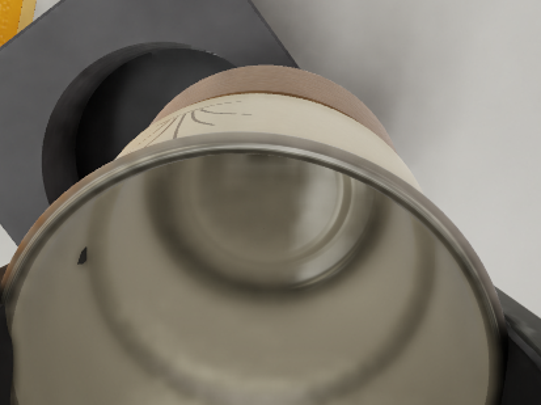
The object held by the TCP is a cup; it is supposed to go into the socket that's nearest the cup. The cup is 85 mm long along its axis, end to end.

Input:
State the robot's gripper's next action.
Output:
Tilt the cup's rear end 12.3 degrees toward the top of the picture, pivoting on its leading end. Shift the cup 30.7 mm to the left and 4.0 mm toward the top of the picture. Then guide it straight in.
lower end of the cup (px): (267, 188)
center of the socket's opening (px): (163, 166)
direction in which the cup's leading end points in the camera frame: [0.05, -0.32, 0.95]

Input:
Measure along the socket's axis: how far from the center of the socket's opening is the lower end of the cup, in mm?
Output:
Unclear when looking along the axis: about 0 to 21 mm. A side view would help.
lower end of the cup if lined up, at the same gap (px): (152, 173)
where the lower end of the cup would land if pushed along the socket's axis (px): (268, 180)
